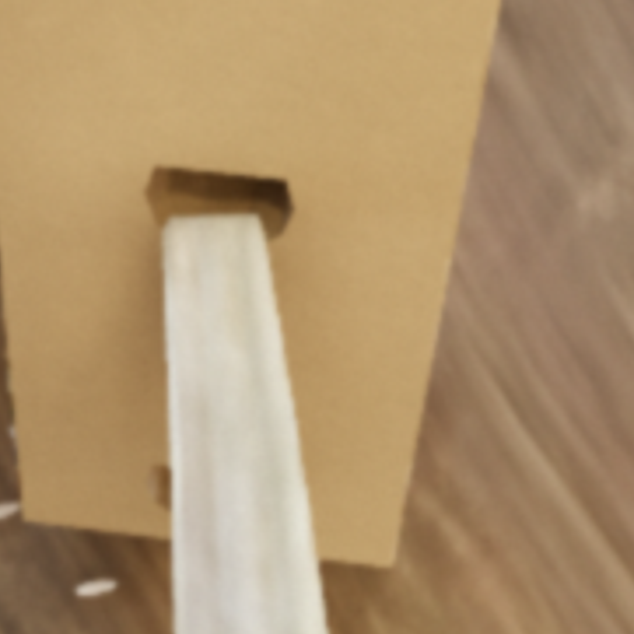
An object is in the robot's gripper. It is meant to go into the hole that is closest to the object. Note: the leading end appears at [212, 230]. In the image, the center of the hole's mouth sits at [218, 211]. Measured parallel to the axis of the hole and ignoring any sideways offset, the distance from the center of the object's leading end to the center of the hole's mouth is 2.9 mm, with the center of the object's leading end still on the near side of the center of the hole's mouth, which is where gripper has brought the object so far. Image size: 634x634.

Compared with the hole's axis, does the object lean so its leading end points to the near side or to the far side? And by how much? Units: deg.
9.2° to the far side

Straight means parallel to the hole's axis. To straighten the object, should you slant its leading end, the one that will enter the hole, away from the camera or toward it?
toward

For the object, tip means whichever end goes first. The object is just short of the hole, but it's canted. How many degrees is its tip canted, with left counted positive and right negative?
+10.8°

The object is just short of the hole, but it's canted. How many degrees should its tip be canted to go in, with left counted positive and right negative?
-10.8°

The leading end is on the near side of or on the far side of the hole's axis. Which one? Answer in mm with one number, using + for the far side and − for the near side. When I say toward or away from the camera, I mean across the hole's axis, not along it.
-0.1
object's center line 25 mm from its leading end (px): [229, 391]
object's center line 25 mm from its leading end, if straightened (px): [172, 416]
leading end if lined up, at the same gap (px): [214, 231]
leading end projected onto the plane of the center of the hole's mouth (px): [217, 210]
